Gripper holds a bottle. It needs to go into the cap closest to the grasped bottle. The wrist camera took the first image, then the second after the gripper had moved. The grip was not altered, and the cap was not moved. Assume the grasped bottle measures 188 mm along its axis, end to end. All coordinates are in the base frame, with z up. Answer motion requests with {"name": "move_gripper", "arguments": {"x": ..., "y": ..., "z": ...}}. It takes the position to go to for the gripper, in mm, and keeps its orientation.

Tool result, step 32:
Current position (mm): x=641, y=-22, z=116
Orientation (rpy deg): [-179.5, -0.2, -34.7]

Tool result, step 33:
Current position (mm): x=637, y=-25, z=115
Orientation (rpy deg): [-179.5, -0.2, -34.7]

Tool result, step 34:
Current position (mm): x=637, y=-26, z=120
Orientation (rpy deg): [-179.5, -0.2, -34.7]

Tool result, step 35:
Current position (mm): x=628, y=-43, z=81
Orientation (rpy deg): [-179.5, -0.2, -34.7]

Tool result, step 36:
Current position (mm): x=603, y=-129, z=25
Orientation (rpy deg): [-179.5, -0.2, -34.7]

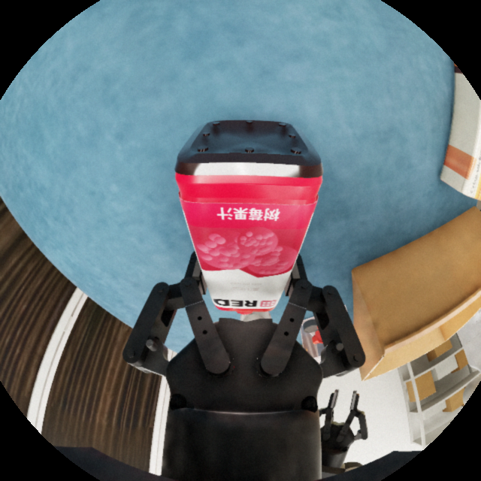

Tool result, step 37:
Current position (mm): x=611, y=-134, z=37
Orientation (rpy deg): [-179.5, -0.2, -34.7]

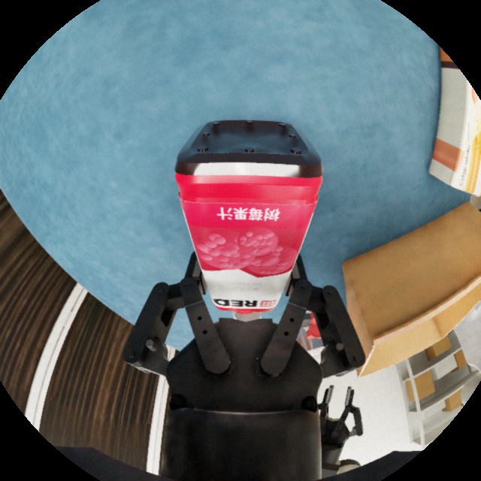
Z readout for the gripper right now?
37
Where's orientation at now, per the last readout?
[-179.5, -0.2, -34.7]
